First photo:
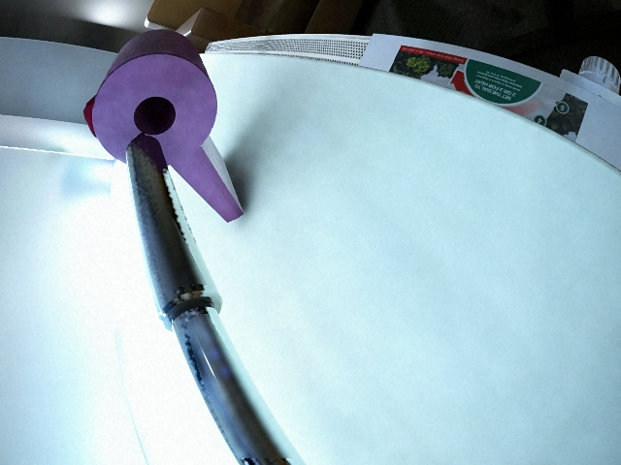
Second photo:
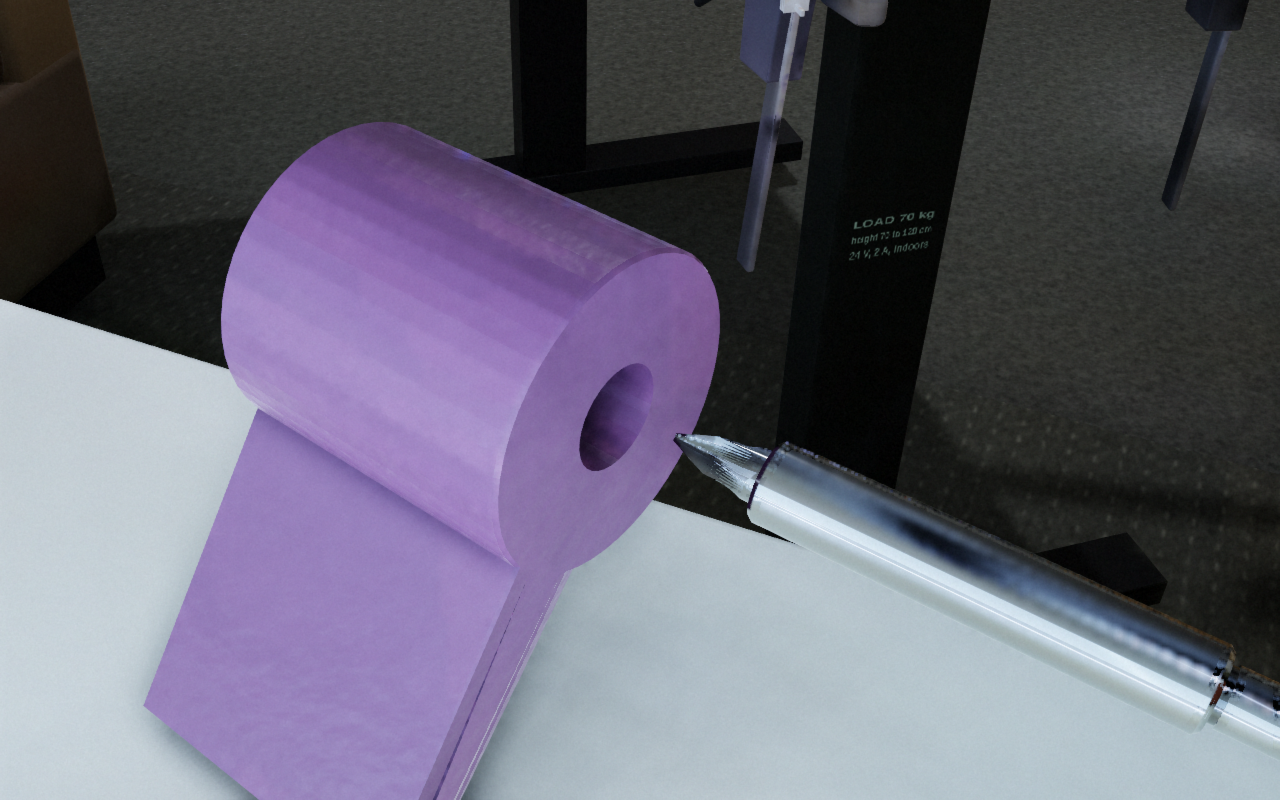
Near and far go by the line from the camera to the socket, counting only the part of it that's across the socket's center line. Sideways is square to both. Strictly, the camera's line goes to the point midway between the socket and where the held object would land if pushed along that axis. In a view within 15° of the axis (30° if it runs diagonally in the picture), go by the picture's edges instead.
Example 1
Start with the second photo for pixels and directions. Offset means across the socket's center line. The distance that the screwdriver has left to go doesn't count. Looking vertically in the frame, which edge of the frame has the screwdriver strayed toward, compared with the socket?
The top edge
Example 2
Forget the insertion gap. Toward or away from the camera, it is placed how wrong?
Too much toward the camera
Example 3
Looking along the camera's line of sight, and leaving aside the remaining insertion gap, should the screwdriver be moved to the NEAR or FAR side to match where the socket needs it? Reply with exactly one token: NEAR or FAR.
FAR
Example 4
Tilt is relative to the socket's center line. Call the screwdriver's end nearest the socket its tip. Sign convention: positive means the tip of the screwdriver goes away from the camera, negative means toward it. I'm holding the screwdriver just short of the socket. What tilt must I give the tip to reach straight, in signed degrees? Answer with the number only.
8.2
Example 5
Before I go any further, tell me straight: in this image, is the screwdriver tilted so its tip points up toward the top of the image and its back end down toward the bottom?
No
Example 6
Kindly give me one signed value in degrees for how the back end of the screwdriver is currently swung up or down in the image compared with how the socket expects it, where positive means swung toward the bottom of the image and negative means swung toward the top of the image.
-2.4°
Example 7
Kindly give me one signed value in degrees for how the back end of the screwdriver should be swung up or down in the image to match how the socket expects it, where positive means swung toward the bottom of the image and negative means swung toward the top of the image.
+2.4°
